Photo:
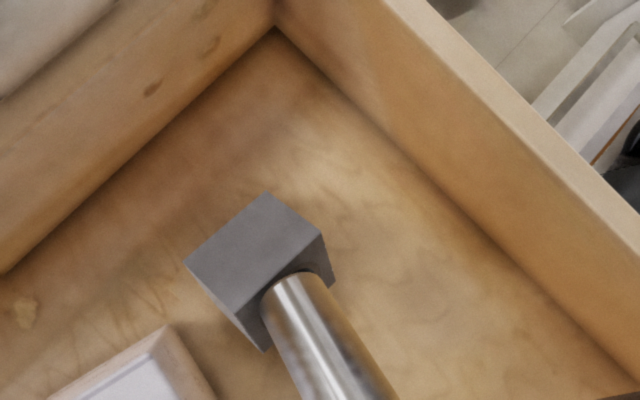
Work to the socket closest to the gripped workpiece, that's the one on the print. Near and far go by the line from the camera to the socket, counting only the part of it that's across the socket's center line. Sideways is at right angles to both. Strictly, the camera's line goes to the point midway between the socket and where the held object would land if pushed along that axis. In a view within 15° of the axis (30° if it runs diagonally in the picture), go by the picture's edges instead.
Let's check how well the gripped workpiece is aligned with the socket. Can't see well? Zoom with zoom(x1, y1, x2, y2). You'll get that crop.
zoom(200, 180, 420, 400)
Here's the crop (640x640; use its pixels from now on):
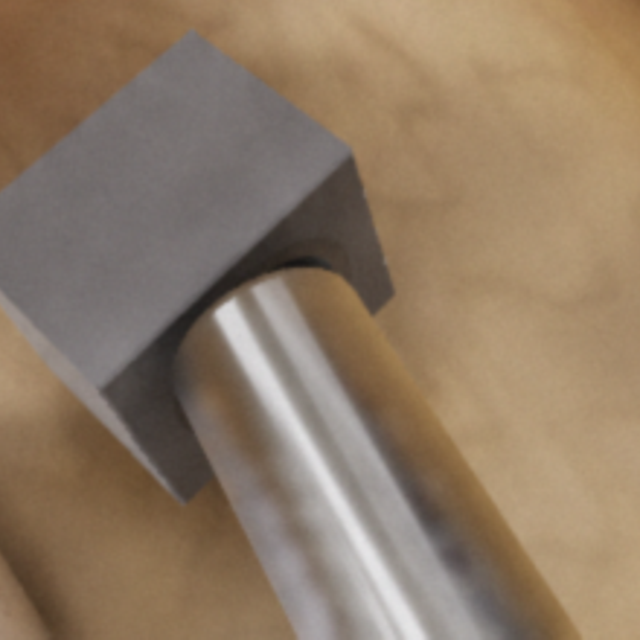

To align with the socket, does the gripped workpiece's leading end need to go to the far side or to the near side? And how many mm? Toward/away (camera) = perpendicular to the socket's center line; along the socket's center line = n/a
13.2 mm to the far side

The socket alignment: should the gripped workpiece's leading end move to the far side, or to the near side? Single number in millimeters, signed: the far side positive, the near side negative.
+13.2

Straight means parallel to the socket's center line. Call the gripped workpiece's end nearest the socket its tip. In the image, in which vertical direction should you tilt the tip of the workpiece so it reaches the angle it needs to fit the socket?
Down

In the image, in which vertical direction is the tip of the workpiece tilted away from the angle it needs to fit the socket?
Up

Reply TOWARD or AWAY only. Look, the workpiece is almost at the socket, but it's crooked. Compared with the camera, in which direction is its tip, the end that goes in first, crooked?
AWAY
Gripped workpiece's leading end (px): [261, 334]
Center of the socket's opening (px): [266, 337]
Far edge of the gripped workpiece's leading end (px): [299, 372]
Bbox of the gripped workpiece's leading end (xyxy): [168, 261, 349, 403]
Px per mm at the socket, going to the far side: 3.4
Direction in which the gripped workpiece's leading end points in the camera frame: [-0.46, -0.60, 0.65]
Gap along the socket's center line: 6.1 mm
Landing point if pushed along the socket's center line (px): [230, 306]
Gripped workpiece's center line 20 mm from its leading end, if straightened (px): [371, 432]
